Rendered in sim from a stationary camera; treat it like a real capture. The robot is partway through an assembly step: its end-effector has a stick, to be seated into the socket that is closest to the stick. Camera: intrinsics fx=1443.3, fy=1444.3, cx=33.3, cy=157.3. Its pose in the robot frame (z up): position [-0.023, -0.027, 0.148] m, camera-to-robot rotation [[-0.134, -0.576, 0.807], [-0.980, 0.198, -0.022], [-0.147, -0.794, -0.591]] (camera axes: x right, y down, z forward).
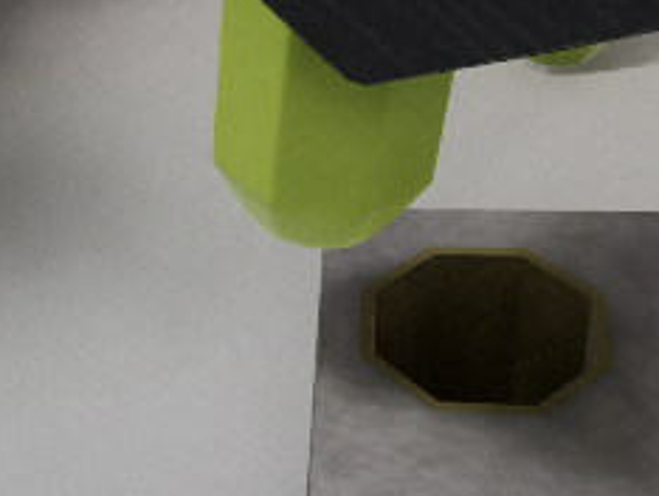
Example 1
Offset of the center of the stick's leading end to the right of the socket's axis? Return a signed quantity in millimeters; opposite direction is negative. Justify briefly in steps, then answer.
Bottom at (314, 202), socket at (482, 325)
Gap along the axis ≈ 15.5 mm
Pushed straight in, it lands at (319, 327)
Its miss has a component of 162.8 px left
Scale that way ≈ 10.84 px/mm
Offset = 162.8 / 10.84 = 15.0 mm
Answer: -15.0
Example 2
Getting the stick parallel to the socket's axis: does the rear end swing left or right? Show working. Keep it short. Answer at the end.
Bottom at (314, 202)
10 mm back along its center line: (326, 114)
If it were straight, that would be at (310, 111)
The difference has a component of 15.4 px right
At about 11.89 px/mm, that's 15.4 / 11.89 = 1.3 mm
Its rear end leans asin(1.3 / 10) = 7° that way, so its bottom points left
Answer: Left
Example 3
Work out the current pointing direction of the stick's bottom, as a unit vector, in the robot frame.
[0.07, 0.11, -0.99]
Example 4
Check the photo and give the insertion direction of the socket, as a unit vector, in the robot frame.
[0.00, 0.00, -1.00]
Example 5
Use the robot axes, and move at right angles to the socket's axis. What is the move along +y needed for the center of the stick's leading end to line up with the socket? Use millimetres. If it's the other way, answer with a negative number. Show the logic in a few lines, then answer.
Move right ≈ 15.0 mm, along [-0.33, -0.94, 0.00]
Move to the far side ≈ 1.1 mm, along [0.94, -0.33, 0.00]
y: 15.0 × -0.94 + 1.1 × -0.33 = -14.5 mm
Answer: -14.5
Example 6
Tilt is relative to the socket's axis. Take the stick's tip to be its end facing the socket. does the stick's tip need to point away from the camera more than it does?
no
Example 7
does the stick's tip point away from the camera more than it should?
yes
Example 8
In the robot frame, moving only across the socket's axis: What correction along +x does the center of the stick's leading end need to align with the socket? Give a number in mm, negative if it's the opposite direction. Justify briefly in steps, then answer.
Move right ≈ 15.0 mm, along [-0.33, -0.94, 0.00]
Move to the far side ≈ 1.1 mm, along [0.94, -0.33, 0.00]
x: 15.0 × -0.33 + 1.1 × 0.94 = -3.9 mm
Answer: -3.9
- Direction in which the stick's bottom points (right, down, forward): [0.03, 0.77, 0.64]
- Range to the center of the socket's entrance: 14.3 cm
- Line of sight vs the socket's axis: 46 degrees
